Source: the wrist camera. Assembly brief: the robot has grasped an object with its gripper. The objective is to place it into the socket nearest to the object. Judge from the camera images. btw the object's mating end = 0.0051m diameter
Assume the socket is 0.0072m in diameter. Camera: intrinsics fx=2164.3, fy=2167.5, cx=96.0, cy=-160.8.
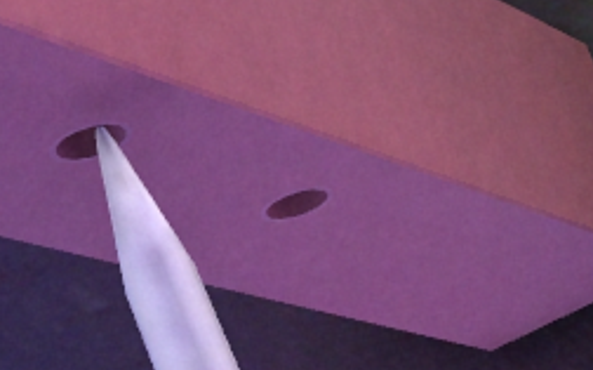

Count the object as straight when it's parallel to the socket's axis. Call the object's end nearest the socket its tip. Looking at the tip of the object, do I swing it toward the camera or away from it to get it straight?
Toward
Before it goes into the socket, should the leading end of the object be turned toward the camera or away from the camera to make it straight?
toward
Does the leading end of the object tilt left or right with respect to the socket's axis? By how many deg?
left, 4.1°
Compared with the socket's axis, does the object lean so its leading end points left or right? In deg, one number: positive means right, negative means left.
-4.1
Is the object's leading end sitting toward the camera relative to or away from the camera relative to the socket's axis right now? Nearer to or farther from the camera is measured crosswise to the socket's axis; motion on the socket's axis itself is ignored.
toward
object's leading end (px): x=100, y=130
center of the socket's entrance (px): x=91, y=142
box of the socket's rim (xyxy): [55, 124, 126, 159]
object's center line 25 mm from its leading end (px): x=181, y=330
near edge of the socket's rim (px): x=86, y=127
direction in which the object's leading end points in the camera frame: [-0.27, -0.56, 0.79]
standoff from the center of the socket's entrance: 3.1 mm
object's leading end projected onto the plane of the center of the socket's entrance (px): x=91, y=100
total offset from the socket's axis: 9.5 mm
